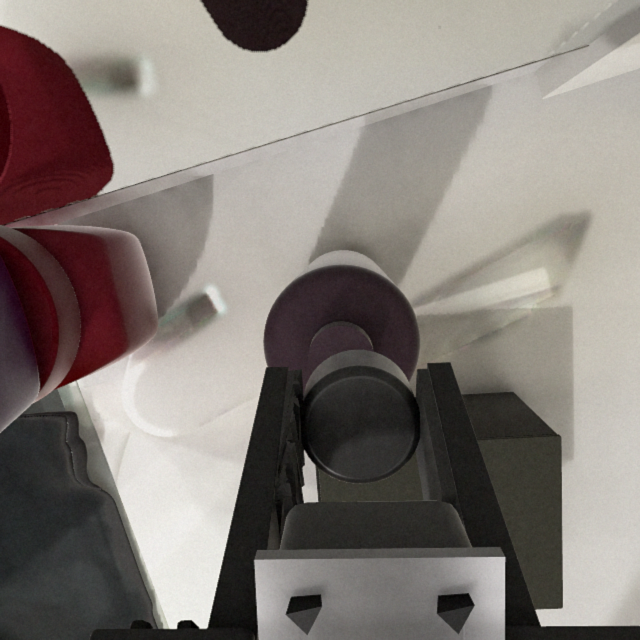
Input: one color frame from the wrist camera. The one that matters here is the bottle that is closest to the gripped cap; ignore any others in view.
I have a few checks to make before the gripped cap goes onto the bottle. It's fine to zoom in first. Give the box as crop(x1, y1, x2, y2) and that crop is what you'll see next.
crop(240, 300, 440, 500)
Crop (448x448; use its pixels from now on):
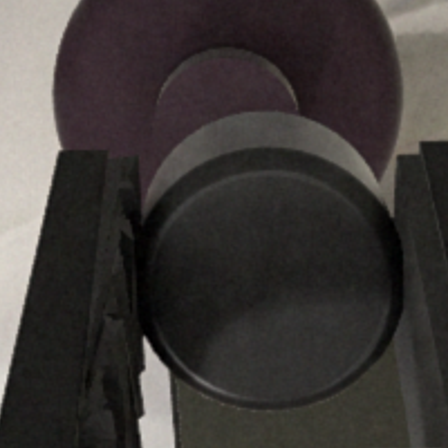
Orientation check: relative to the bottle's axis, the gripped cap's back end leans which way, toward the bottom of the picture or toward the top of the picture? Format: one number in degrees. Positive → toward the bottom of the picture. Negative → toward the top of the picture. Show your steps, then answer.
Leading end at (263, 230)
20 mm back along its center line: (267, 278)
If it were straight, that would be at (267, 277)
The difference has a component of 1.1 px toward the bottom of the picture
At about 7.77 px/mm, that's 1.1 / 7.77 = 0.1 mm
Its back end leans asin(0.1 / 20) = 0° that way
Answer: 0
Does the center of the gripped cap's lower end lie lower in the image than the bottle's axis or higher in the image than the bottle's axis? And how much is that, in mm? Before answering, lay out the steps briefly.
Leading end at (263, 230), bottle at (226, 131)
Gap along the axis ≈ 46.9 mm
Pushed straight on, it lands at (258, 150)
Its miss has a component of 19.2 px toward the bottom of the picture
Scale that way ≈ 5.59 px/mm
Offset = 19.2 / 5.59 = 3.4 mm
Answer: 3.4 mm lower
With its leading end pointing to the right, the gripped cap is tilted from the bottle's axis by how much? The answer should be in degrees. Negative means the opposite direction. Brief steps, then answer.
Leading end at (263, 230)
20 mm back along its center line: (267, 278)
If it were straight, that would be at (267, 277)
The difference has a component of 0.5 px to the right
At about 8.1 px/mm, that's 0.5 / 8.1 = 0.1 mm
Its back end leans asin(0.1 / 20) = 0° that way
Answer: 0
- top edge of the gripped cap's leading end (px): (265, 110)
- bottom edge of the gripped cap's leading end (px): (262, 346)
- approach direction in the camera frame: [0.04, -0.15, 0.99]
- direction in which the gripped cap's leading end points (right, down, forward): [0.04, -0.16, 0.99]
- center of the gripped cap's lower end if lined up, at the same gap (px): (224, 205)
